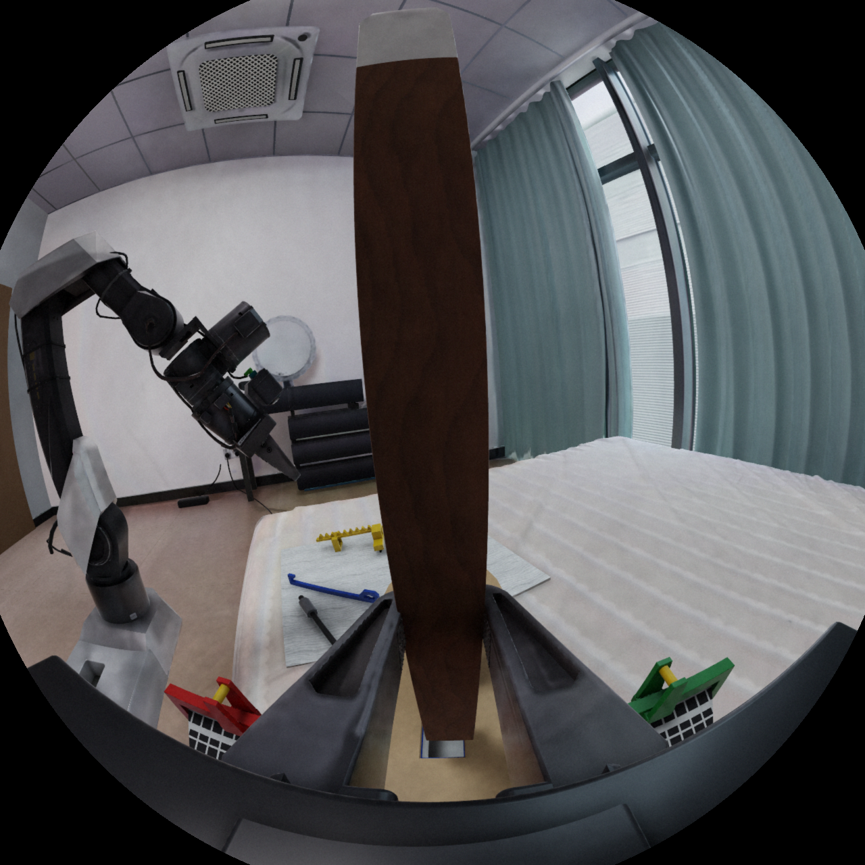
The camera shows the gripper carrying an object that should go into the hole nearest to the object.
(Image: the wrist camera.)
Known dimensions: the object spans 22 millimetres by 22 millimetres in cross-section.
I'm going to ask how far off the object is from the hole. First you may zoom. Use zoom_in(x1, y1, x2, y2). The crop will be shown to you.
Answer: zoom_in(360, 640, 540, 820)
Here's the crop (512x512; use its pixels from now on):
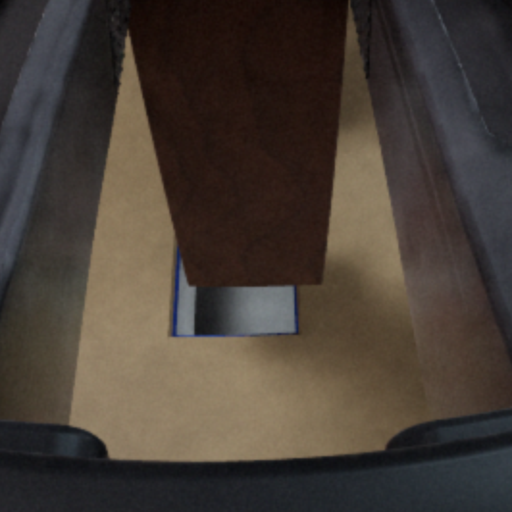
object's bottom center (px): (256, 236)
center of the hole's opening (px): (235, 272)
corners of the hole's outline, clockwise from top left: (176, 212), (294, 209), (300, 333), (169, 336)
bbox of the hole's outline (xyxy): [169, 209, 300, 336]
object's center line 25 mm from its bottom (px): (252, 182)
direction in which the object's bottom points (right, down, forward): [0.06, 0.96, 0.29]
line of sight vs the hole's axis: 26°
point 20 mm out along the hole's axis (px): (228, 229)
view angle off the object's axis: 22°
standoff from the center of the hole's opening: 28.5 mm
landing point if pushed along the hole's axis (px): (262, 296)
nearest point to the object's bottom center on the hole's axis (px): (225, 209)
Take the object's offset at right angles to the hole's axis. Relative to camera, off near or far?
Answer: Near
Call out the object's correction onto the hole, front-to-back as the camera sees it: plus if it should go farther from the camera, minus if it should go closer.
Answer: +6.9 mm
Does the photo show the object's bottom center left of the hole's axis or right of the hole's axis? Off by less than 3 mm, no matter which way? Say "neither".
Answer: right
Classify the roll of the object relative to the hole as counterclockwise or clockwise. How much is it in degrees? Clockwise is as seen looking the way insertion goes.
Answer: 1° clockwise
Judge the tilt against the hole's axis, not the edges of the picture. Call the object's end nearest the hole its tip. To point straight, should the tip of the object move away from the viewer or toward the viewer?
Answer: toward
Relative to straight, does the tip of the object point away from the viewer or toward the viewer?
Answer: away
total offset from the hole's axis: 8.3 mm
